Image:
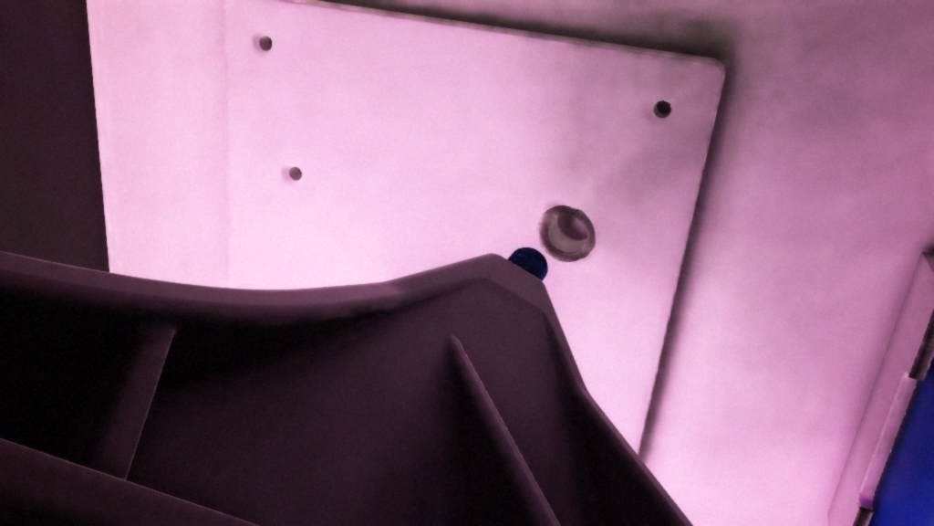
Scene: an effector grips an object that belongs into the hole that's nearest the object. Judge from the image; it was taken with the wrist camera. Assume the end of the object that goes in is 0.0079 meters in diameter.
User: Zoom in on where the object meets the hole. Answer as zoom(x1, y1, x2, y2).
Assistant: zoom(480, 180, 610, 310)
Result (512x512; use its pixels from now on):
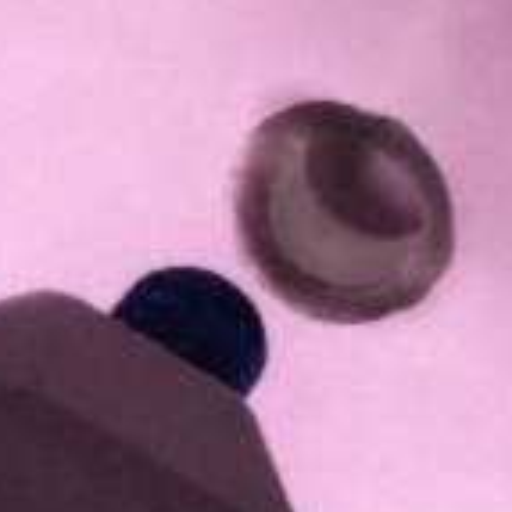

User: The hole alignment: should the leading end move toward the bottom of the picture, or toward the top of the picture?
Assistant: Up

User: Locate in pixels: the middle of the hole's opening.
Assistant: (343, 216)

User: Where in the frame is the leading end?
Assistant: (191, 337)

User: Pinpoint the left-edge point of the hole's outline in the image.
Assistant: (267, 207)

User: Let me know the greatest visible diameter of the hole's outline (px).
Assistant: 157 px

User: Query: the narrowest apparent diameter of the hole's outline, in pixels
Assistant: 146 px

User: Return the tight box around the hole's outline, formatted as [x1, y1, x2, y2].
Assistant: [268, 141, 420, 290]

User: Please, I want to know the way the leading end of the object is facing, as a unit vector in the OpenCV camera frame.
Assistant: [0.35, -0.35, 0.87]
